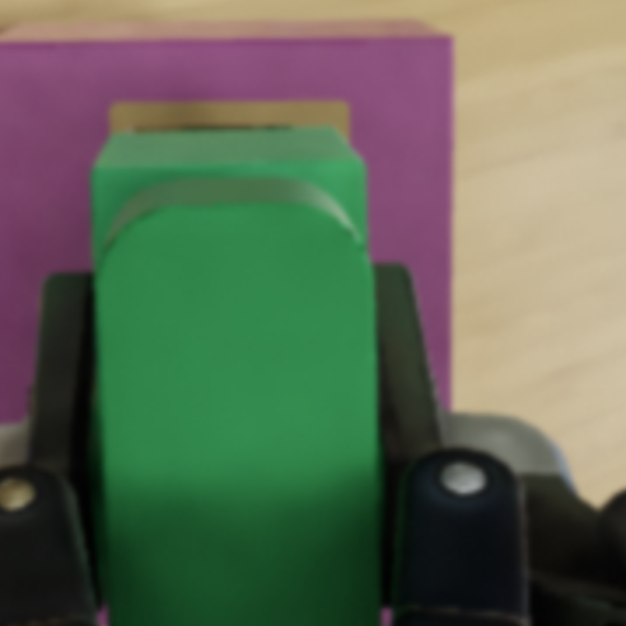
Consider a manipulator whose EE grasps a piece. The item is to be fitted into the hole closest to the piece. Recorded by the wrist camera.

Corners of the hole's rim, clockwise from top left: (122, 127), (336, 125), (336, 537), (128, 536)
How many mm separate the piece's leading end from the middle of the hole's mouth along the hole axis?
Hard to tell from nearly end-on: probably 9 to 35 mm. A look from the side would help.
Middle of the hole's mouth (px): (230, 334)
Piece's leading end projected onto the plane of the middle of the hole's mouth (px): (227, 315)
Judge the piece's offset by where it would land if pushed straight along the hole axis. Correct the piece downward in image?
Yes
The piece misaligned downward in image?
No
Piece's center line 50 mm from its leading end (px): (238, 471)
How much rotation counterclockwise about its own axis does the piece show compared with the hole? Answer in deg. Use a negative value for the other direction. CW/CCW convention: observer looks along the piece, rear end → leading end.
1.3
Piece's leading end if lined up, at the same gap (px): (232, 378)
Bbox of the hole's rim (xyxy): [122, 125, 336, 537]
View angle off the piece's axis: 13.8°
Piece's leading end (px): (229, 357)
